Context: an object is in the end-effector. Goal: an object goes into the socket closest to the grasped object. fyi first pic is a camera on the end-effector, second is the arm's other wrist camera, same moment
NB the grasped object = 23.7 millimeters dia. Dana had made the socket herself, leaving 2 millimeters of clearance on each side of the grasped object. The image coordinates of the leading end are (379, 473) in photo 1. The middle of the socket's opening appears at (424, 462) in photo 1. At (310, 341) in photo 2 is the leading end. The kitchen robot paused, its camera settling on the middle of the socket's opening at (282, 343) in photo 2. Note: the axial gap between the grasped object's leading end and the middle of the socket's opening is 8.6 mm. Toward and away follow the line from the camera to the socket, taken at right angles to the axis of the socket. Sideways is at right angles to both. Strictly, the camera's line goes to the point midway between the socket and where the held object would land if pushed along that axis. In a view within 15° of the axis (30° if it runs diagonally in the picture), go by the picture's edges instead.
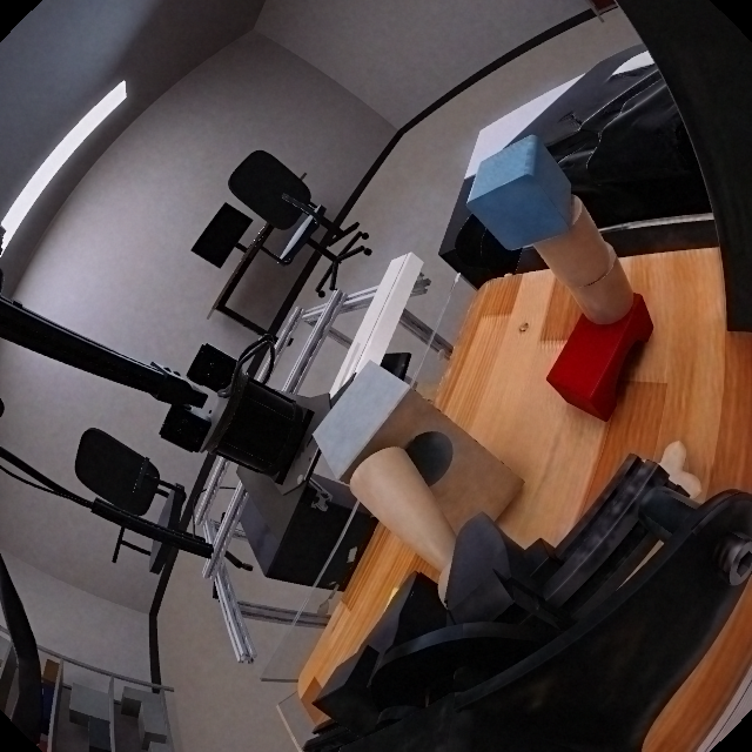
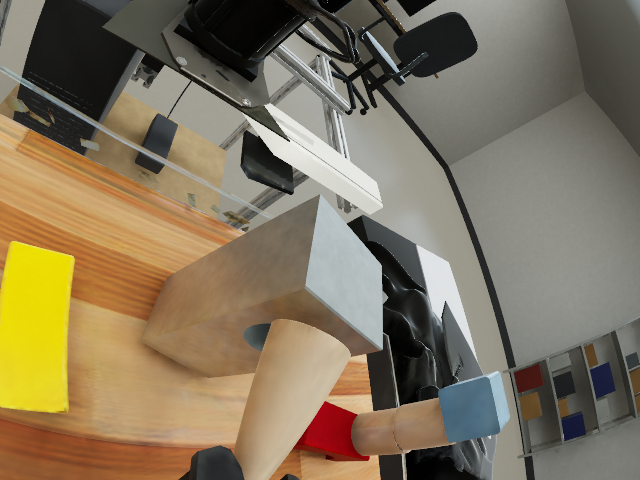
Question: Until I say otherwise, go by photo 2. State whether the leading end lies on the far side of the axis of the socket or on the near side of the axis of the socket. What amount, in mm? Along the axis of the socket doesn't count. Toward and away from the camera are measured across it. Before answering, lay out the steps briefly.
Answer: Photo 2: leading end at (310, 341), socket at (282, 343)
Photo 1: leading end at (379, 473), socket at (424, 462)
Let g be the gap along the axis, d the offset away from photo 2's camera, and s the offset to the right in photo 2
s ≈ 8.5 mm
In photo 2 it looks -1.9 mm out along the axis: 0.91 g + 0.42 d - 0.02 s = -1.9
In photo 1 it looks 13.6 mm across the axis (down is positive): -0.81 d - 0.58 s = 13.6
Solving: g = 8.7 mm, d = -22.9 mm
Final answer: near side, 22.9 mm

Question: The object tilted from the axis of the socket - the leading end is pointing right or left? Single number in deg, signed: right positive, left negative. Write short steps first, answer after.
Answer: Leading end at (310, 341)
30 mm back along its center line: (264, 440)
If it were straight, that would be at (295, 448)
The difference has a component of 32.1 px left
At about 4.12 px/mm, that's 32.1 / 4.12 = 7.8 mm
Its rear end leans asin(7.8 / 30) = 15° that way, so its leading end points right
Final answer: 15

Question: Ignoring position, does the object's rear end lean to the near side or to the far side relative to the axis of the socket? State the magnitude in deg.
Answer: far side, 8°

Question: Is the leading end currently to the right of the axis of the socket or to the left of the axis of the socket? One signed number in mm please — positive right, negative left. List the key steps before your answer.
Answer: Leading end at (310, 341), socket at (282, 343)
Gap along the axis ≈ 8.6 mm
Pushed straight in, it lands at (313, 315)
Its miss has a component of 26.6 px right
Scale that way ≈ 3.14 px/mm
Offset = 26.6 / 3.14 = 8.5 mm
Final answer: 8.5
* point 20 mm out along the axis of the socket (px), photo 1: (451, 488)
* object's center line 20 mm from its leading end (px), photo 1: (412, 513)
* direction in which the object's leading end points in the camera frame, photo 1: [-0.51, -0.49, 0.70]
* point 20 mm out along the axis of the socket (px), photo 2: (272, 396)
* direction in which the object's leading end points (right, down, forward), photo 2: [0.37, -0.73, 0.57]
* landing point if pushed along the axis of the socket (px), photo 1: (370, 461)

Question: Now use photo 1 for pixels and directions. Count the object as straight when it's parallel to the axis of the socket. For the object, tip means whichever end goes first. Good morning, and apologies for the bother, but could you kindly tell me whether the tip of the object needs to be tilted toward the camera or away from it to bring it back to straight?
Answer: Away

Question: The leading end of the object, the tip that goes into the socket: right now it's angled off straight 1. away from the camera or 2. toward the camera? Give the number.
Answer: 2
